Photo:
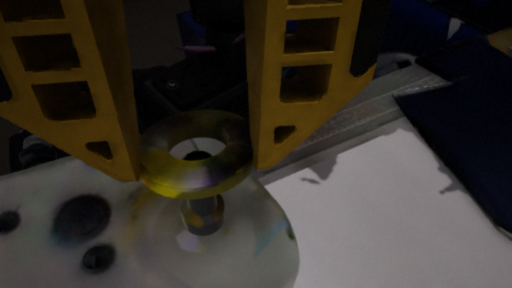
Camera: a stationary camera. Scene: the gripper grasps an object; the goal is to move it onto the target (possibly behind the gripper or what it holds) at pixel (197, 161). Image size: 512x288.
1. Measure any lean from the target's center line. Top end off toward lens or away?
away
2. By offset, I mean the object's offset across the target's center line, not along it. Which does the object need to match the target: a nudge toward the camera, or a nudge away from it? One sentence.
It needs a nudge away from the camera.
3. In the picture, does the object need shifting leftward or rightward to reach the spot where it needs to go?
It needs shifting leftward.
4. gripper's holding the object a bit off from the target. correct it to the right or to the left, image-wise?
to the left
